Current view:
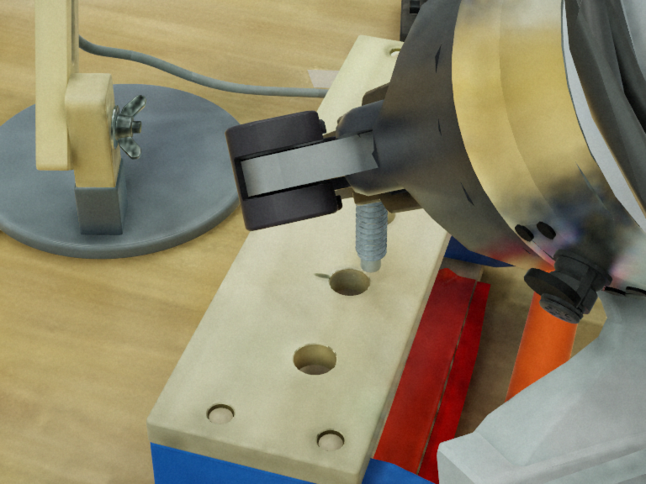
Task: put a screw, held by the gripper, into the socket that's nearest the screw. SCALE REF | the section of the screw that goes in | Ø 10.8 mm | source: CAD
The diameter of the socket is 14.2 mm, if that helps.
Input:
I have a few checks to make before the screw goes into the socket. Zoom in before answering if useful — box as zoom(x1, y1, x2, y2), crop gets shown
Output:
zoom(290, 190, 450, 350)
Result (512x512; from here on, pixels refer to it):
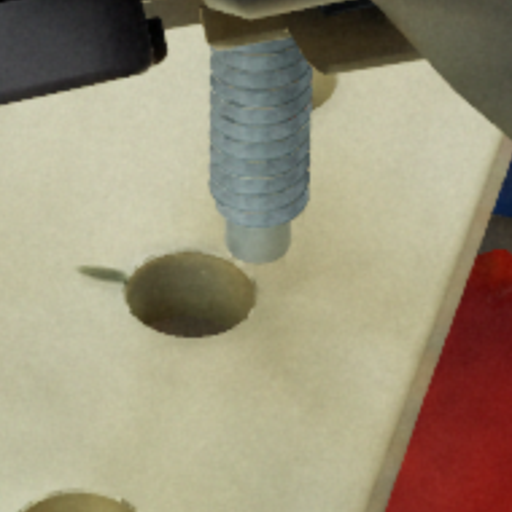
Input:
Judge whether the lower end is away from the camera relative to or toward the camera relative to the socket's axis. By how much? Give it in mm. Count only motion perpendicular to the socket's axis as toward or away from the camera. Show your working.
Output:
Lower end at (257, 245), socket at (190, 292)
Gap along the axis ≈ 6.1 mm
Pushed straight in, it lands at (255, 286)
Its miss has a component of 9.1 px away from the camera
Scale that way ≈ 5.97 px/mm
Offset = 9.1 / 5.97 = 1.5 mm
Answer: away, 1.5 mm
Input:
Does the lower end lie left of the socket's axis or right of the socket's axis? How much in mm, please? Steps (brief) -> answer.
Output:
Lower end at (257, 245), socket at (190, 292)
Gap along the axis ≈ 6.1 mm
Pushed straight in, it lands at (255, 286)
Its miss has a component of 65.4 px right
Scale that way ≈ 9.01 px/mm
Offset = 65.4 / 9.01 = 7.3 mm
Answer: right, 7.3 mm
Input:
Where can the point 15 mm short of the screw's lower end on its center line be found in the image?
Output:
(259, 140)
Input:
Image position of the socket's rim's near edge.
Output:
(188, 336)
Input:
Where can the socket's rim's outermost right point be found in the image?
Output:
(255, 295)
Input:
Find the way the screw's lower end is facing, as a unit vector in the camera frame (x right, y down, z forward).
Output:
[0.01, 0.77, 0.64]
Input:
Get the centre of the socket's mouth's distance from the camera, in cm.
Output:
46.3 cm
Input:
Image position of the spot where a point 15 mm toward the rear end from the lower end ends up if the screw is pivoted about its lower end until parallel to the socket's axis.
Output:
(262, 141)
